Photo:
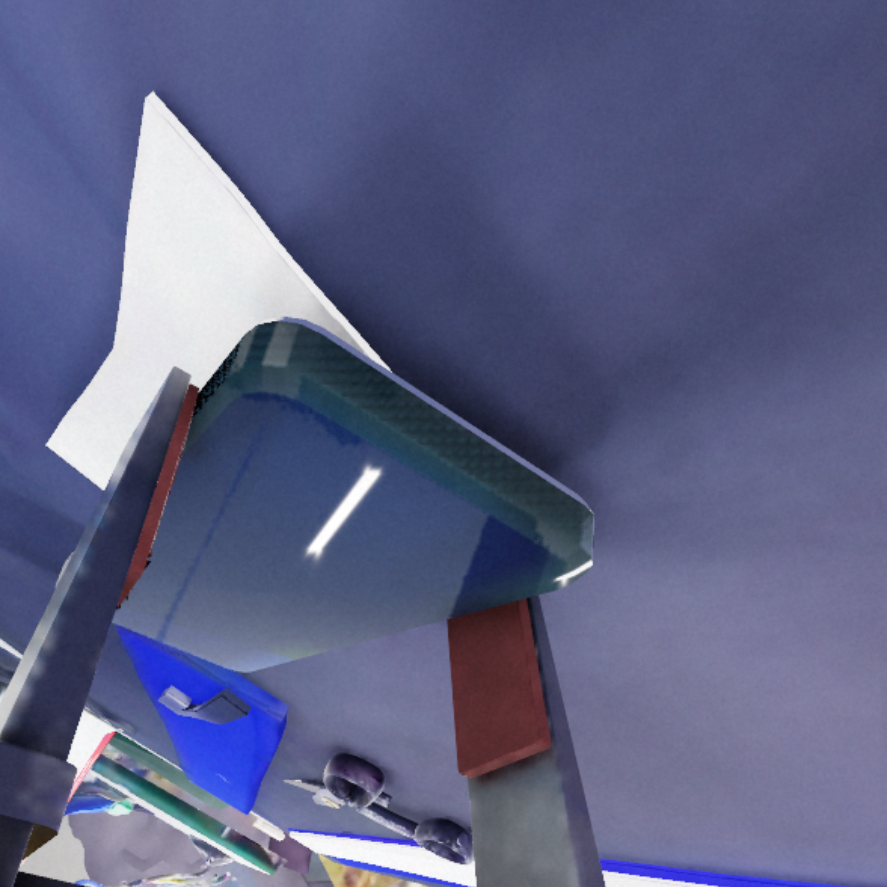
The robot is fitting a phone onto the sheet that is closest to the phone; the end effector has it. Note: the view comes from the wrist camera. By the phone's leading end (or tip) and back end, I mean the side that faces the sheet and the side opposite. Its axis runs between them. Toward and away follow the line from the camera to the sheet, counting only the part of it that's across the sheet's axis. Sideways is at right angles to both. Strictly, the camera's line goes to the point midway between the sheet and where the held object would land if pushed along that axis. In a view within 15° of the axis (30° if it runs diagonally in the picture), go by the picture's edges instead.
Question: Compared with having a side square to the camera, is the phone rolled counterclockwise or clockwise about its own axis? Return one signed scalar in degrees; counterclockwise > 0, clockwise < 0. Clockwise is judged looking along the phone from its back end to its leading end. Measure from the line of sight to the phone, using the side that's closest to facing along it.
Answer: -20
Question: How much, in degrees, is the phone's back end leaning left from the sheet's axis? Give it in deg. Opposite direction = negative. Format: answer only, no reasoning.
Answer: -13
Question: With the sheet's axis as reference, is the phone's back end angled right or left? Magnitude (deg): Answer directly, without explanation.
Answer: 13 degrees right
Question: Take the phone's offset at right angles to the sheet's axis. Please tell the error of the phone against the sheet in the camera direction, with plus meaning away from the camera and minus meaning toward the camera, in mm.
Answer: -15 mm
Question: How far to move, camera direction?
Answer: 15 mm away from the camera.
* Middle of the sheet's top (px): [215, 459]
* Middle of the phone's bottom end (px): [259, 545]
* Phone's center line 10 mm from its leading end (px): [248, 578]
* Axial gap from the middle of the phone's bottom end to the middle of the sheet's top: 22 mm
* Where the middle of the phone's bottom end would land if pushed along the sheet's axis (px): [297, 486]
